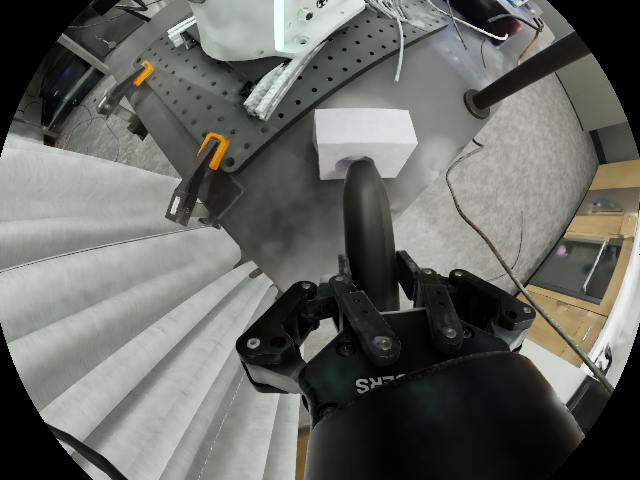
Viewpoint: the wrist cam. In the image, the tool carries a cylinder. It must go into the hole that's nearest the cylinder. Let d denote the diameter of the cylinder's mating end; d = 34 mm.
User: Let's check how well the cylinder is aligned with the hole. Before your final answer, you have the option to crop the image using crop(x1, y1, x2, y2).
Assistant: crop(240, 120, 470, 350)
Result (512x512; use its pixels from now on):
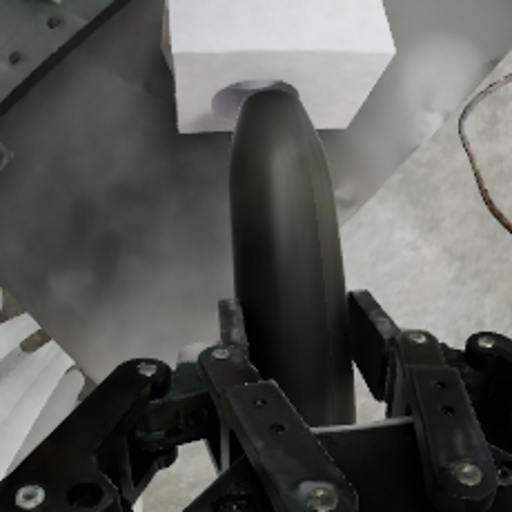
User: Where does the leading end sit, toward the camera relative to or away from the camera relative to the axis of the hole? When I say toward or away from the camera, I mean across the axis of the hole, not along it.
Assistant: Toward
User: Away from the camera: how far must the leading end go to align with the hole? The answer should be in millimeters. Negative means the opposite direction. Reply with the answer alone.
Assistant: 3.8
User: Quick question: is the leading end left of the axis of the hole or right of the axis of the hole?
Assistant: Right
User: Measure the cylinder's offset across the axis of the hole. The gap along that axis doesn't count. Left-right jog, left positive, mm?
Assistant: 5.8 mm
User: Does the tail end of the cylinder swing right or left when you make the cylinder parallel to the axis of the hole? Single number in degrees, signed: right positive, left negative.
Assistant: 0
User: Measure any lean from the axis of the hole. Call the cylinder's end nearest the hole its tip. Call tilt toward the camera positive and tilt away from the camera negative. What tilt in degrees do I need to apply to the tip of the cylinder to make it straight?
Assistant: +6°
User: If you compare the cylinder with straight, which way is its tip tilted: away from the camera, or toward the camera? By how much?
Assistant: Away from the camera, 6 degrees
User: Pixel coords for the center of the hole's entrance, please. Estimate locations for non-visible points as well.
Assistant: x=255, y=101
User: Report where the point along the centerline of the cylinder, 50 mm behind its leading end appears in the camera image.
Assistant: x=283, y=222
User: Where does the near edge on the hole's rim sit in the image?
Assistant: x=251, y=79
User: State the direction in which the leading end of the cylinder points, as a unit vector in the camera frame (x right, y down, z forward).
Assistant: [-0.03, -0.97, 0.26]
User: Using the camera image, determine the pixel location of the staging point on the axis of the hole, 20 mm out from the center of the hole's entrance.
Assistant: x=260, y=145
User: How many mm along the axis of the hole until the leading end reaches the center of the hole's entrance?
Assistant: 4.1 mm
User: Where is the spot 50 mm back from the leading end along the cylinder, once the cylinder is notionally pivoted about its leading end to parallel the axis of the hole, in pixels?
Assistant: x=284, y=226
